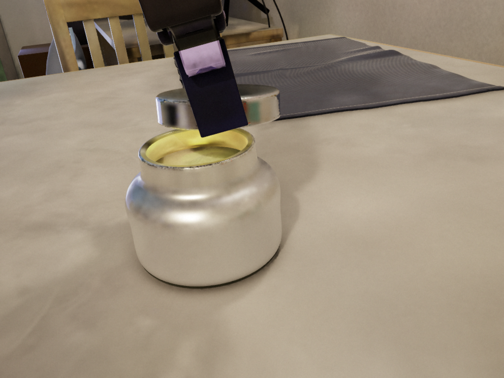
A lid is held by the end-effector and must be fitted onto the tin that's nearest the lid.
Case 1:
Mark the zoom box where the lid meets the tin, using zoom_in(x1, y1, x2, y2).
zoom_in(40, 0, 320, 280)
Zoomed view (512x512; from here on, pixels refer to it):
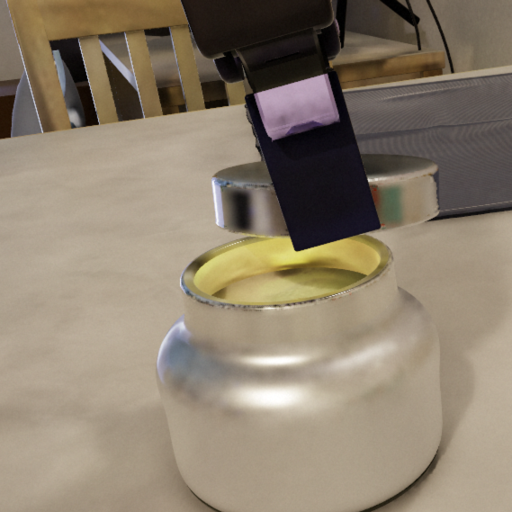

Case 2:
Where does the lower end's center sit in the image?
(328, 215)

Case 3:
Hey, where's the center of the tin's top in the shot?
(287, 262)

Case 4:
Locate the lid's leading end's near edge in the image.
(335, 237)

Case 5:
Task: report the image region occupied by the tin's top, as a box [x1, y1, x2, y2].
[179, 227, 392, 307]

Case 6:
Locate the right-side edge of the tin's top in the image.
(393, 250)

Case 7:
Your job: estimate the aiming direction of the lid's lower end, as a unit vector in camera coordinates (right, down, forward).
[0.04, 0.94, 0.34]

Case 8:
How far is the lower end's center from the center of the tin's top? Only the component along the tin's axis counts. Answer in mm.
8.6 mm

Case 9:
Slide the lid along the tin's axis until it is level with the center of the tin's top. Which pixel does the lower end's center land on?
(331, 243)

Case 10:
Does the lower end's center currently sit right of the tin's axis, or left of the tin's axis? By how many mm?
Right, 13.2 mm

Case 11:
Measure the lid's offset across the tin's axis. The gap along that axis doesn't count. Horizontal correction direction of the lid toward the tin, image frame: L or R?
L

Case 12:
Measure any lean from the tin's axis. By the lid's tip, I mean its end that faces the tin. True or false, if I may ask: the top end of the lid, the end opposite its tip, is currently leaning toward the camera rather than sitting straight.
False

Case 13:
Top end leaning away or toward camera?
away

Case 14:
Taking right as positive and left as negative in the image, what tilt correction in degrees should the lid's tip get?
2°

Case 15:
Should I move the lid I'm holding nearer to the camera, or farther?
I should move it nearer.

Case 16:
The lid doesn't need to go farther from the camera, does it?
No, it doesn't.

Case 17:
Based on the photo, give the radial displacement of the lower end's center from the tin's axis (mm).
17.6 mm
